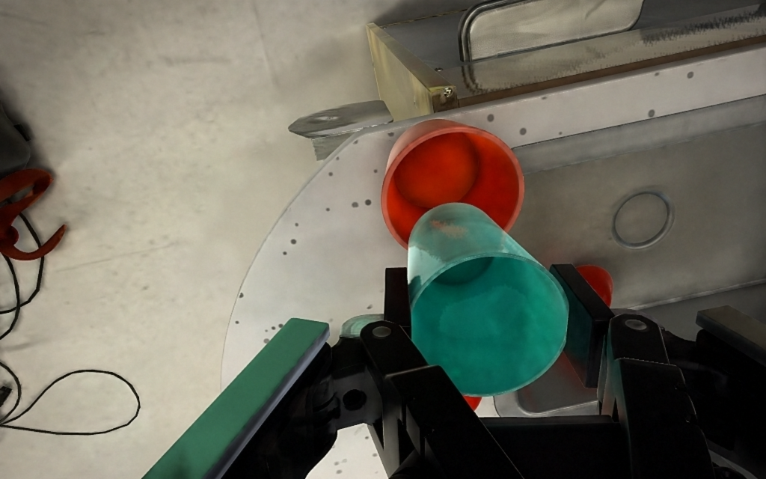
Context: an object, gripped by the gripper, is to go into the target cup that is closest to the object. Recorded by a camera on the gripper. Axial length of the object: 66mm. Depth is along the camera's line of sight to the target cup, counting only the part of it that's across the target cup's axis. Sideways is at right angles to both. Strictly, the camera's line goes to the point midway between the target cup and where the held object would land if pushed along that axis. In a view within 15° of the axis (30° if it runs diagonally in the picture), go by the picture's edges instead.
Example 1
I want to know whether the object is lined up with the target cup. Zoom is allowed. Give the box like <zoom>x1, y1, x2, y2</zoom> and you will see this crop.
<zoom>200, 10, 610, 420</zoom>
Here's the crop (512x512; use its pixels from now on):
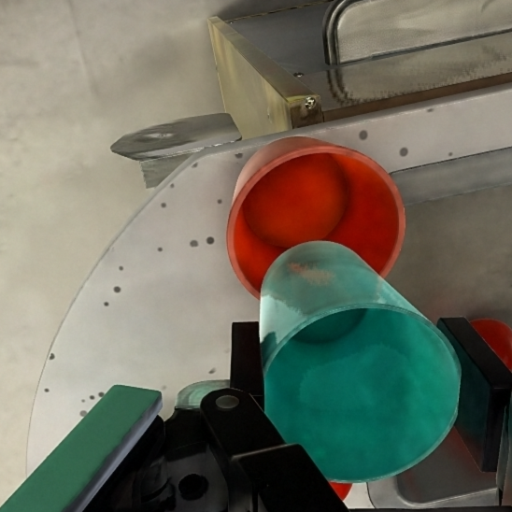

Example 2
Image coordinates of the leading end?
(316, 293)

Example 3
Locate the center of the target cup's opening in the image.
(316, 235)

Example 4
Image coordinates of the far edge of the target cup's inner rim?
(349, 300)

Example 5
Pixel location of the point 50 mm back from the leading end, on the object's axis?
(346, 366)

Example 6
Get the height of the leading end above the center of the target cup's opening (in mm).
4.4 mm

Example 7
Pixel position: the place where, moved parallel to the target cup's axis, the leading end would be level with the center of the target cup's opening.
(313, 287)

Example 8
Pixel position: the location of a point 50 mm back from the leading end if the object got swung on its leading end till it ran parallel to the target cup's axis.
(356, 379)

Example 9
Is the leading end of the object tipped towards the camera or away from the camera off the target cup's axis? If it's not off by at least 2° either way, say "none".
away

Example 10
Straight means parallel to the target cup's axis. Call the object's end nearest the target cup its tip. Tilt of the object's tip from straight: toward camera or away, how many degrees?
Away, 6°

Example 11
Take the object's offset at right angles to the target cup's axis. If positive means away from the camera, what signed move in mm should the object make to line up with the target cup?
-16.3 mm

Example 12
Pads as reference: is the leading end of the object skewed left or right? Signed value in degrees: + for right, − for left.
-2

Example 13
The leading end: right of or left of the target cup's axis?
left

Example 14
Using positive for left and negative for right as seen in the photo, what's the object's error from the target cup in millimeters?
+8.7 mm

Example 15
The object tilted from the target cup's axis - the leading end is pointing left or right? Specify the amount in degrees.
right, 1°

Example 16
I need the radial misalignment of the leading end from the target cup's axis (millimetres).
18.5 mm
